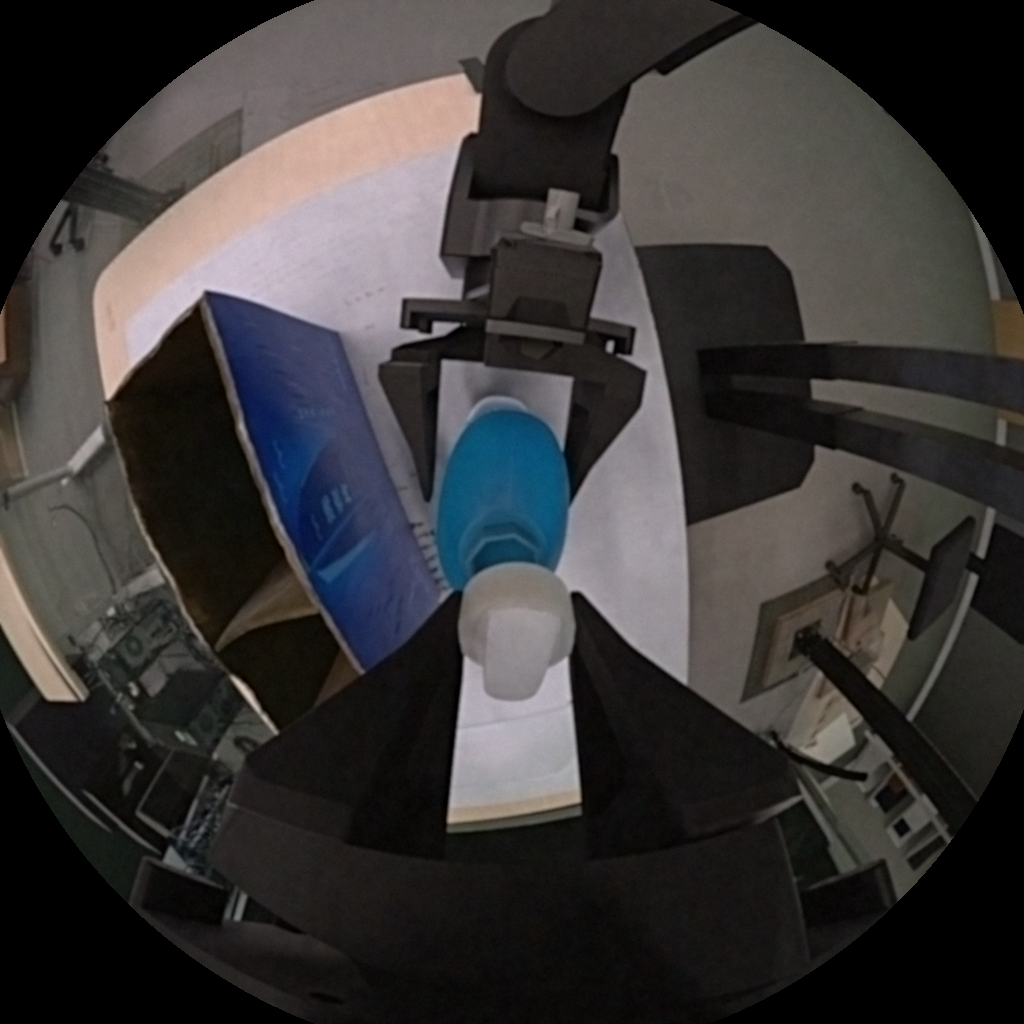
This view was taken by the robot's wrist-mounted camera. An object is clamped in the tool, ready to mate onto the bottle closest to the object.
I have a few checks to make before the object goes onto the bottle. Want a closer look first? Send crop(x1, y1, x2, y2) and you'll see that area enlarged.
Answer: crop(410, 520, 640, 750)
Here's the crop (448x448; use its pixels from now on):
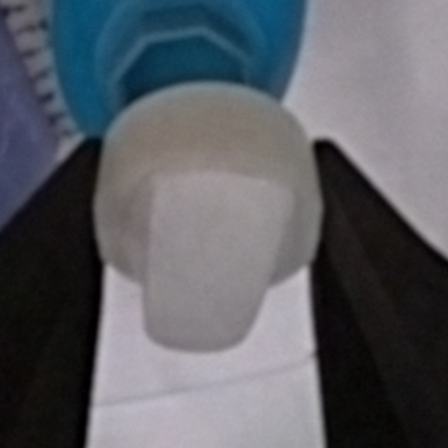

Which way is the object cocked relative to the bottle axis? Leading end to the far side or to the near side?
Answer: near side

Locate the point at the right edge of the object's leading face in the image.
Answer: x=312, y=156

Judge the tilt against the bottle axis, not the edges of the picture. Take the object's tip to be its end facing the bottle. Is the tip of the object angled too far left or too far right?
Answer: Too far right

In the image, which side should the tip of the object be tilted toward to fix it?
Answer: Left

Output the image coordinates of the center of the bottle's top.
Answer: x=185, y=97

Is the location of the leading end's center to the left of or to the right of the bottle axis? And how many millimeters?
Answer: 2.3 mm right

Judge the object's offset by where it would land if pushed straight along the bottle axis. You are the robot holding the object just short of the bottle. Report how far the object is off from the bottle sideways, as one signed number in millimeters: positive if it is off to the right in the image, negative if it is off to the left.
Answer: +2.3 mm

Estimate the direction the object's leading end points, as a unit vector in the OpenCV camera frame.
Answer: [0.01, -0.52, 0.86]

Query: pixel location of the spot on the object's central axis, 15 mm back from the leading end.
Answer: x=207, y=240

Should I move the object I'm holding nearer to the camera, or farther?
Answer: I should move it nearer.

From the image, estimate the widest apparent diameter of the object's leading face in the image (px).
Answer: 209

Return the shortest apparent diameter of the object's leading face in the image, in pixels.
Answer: 147

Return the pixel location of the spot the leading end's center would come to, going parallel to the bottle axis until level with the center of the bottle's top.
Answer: x=200, y=110

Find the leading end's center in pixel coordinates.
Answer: x=207, y=163

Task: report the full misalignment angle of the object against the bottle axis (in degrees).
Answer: 13
